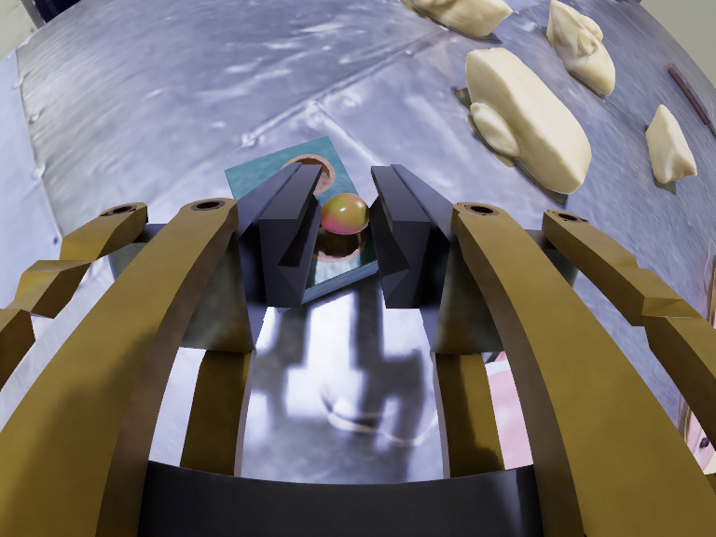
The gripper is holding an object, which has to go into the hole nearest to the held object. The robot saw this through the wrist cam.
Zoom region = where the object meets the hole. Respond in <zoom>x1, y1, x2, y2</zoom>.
<zoom>290, 160, 400, 270</zoom>
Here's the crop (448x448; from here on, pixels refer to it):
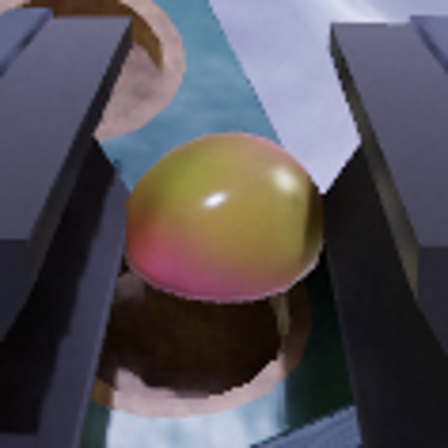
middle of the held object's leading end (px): (217,234)
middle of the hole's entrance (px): (183,319)
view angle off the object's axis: 31 degrees
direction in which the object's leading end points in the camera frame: [-0.30, 0.32, 0.90]
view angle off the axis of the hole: 21 degrees
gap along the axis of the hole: 0.0110 m
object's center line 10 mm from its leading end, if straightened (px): (229,188)
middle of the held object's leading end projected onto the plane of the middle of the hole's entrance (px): (205,277)
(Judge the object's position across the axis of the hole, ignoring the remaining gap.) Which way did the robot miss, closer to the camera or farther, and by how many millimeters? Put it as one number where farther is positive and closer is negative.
+5.1 mm
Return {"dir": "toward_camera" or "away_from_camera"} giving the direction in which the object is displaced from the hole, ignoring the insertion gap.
{"dir": "away_from_camera"}
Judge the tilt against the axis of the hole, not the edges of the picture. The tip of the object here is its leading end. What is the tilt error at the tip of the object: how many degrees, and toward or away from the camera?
5° toward the camera
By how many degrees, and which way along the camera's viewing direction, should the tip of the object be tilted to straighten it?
5° away from the camera
